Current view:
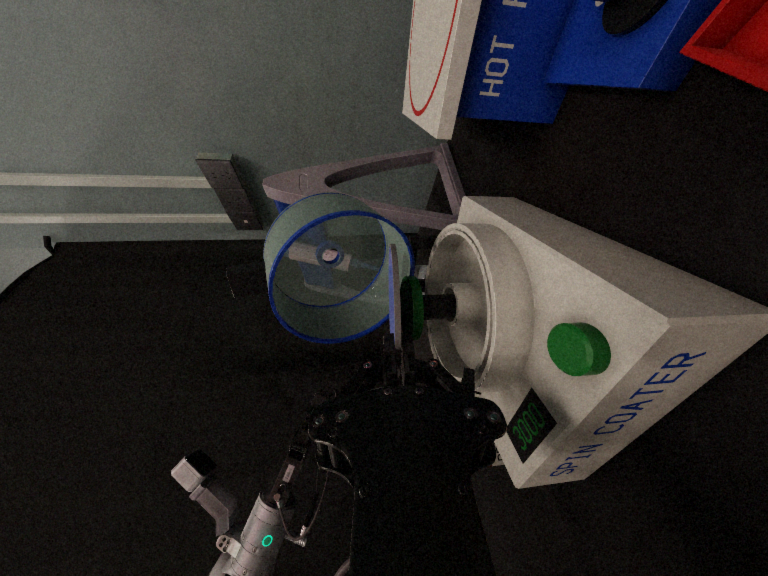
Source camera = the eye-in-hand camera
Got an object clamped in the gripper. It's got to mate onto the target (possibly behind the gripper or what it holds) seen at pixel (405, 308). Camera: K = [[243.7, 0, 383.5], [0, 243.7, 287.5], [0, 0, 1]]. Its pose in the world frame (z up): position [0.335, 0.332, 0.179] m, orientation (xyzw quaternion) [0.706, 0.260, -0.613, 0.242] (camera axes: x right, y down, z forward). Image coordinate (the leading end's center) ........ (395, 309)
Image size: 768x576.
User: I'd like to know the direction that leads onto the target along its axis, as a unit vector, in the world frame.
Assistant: [0.00, 0.00, -1.00]
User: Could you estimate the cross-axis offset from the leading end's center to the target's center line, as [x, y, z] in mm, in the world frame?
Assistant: [1.9, 2.7, 0.0]
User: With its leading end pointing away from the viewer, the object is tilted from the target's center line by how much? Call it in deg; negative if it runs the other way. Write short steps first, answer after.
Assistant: If it were straight, the object would be seen about 80° from end-on
It's seen about 87° from end-on
Its tail end leans 87 - 80 = 7° away from the viewer, so its leading end points toward the viewer
=> -7
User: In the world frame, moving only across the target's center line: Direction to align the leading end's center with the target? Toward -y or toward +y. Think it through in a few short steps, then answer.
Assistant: Move toward the bottom of the picture ≈ -0.5 mm, along [0.73, -0.69, 0.00]
Move away from the viewer ≈ -3.3 mm, along [-0.69, -0.73, 0.00]
y: -0.5 × -0.69 + -3.3 × -0.73 = 2.8 mm
=> +y
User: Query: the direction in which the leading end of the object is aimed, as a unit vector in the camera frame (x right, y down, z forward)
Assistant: [1.00, -0.03, 0.01]
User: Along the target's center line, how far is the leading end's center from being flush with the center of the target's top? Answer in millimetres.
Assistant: 7.8 mm
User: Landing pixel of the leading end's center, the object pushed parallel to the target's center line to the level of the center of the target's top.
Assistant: (404, 308)
